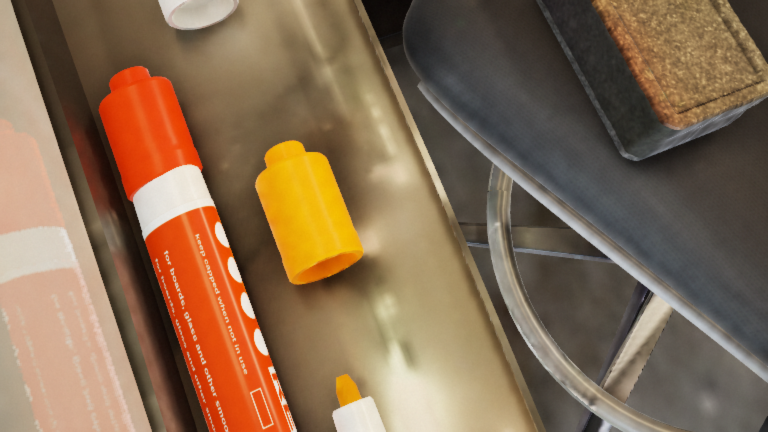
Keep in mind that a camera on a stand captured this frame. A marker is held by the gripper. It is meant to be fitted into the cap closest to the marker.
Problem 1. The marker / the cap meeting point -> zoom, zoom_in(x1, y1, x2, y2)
zoom_in(190, 152, 470, 432)
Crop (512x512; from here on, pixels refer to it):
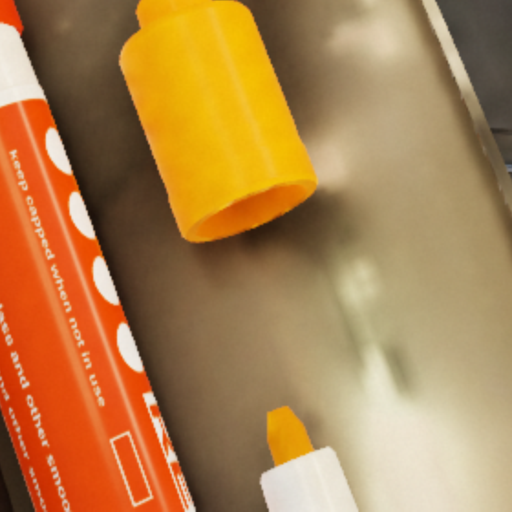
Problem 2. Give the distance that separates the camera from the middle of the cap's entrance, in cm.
16.7 cm
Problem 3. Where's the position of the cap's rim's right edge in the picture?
(305, 189)
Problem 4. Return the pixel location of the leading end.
(277, 409)
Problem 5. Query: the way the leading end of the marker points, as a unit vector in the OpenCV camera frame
[-0.38, -0.89, 0.27]
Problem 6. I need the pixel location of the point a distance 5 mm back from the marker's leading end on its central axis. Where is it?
(292, 449)
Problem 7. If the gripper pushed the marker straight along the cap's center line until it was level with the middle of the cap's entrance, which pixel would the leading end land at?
(207, 234)
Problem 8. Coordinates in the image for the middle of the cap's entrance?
(251, 211)
